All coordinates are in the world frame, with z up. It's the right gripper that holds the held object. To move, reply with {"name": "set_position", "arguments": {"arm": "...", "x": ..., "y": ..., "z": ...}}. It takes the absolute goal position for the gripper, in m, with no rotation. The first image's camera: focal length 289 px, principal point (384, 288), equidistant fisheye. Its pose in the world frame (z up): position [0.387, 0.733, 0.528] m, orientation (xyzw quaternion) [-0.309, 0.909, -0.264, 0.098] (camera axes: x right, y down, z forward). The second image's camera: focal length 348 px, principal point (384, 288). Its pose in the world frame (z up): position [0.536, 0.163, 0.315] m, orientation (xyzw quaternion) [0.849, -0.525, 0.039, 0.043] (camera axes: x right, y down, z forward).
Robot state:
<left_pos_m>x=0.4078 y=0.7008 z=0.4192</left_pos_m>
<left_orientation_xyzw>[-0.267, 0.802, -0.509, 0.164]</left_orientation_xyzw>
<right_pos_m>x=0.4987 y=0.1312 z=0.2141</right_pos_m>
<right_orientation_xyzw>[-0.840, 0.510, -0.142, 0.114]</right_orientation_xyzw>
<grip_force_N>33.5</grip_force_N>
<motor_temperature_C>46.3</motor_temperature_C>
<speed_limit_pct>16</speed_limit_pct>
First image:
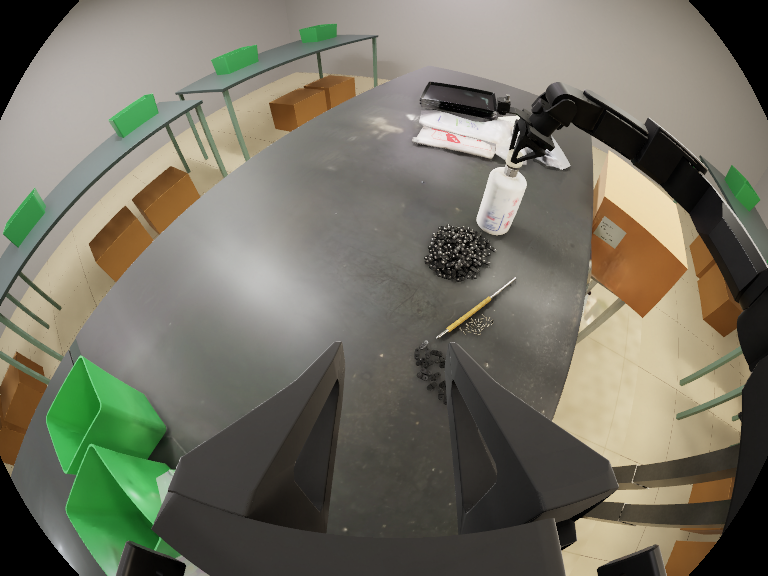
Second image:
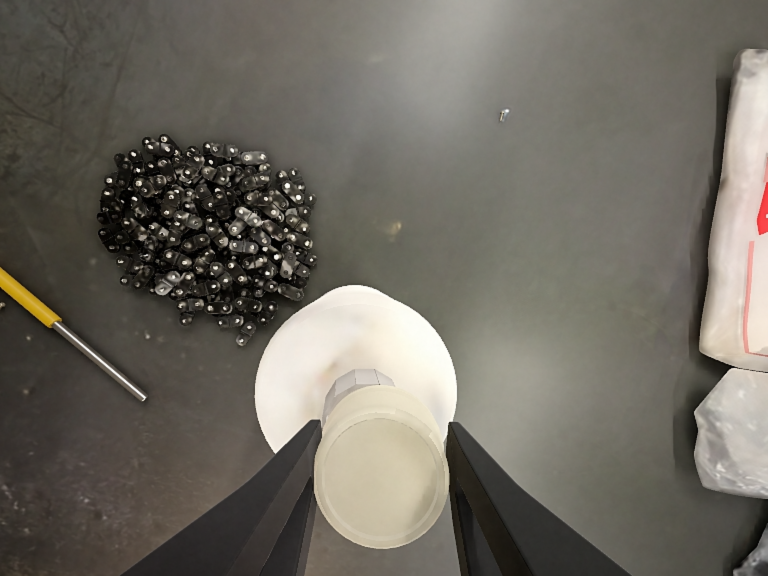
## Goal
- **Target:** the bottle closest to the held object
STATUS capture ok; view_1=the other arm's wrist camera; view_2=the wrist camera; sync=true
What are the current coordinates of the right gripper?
x=0.4987 y=0.1312 z=0.2141

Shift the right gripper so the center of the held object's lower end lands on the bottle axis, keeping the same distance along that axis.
{"name": "set_position", "arguments": {"arm": "right", "x": 0.4987, "y": 0.1365, "z": 0.2141}}
